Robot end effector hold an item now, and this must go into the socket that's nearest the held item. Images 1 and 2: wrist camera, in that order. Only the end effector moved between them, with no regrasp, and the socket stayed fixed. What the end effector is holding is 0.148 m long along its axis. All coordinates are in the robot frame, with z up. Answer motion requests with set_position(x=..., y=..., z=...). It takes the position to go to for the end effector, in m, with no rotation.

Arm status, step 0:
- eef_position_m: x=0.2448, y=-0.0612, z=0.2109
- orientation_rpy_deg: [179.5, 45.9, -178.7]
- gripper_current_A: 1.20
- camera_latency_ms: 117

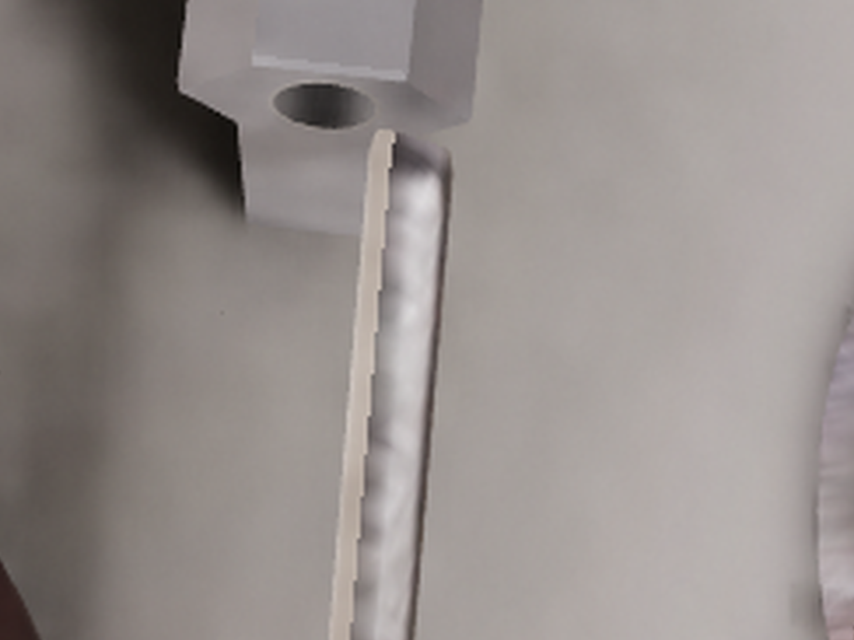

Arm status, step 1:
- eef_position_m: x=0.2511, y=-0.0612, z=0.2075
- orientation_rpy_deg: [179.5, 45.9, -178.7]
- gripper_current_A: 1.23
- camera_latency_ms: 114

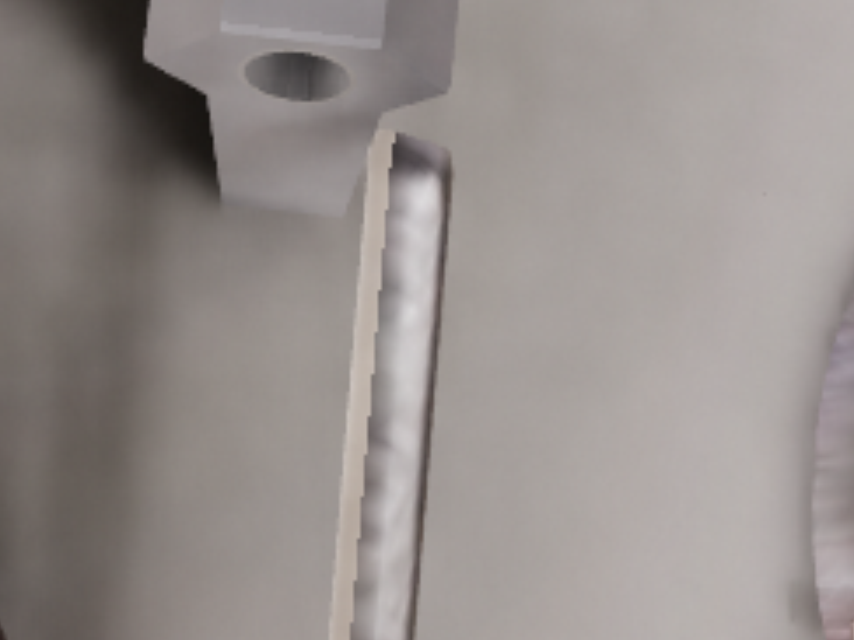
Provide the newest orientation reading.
[179.5, 45.9, -178.7]

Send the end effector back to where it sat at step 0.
set_position(x=0.2448, y=-0.0612, z=0.2109)
